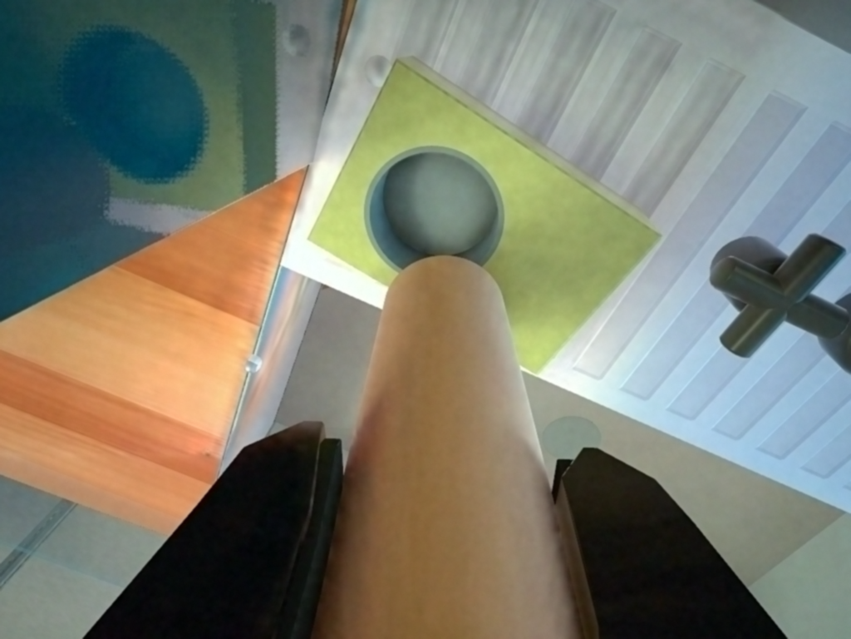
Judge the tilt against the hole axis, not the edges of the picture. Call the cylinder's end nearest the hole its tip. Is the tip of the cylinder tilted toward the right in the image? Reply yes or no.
no

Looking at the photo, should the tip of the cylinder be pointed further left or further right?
It should be pointed further right.

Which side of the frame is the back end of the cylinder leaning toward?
Right

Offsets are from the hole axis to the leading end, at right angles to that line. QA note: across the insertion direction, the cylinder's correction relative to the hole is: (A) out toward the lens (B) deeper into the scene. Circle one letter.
A

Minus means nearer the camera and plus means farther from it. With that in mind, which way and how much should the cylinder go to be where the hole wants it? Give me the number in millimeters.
-16.6 mm

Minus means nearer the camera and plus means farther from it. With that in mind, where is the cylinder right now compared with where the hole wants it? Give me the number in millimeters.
+16.6 mm

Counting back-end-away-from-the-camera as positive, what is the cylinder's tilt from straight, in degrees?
-2.6 degrees

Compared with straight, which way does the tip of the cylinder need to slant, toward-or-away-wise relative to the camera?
Toward the camera

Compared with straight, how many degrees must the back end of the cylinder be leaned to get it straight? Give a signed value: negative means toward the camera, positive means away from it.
+2.6°

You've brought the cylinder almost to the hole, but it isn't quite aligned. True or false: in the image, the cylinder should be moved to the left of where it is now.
True

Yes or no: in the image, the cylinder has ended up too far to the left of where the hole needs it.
No
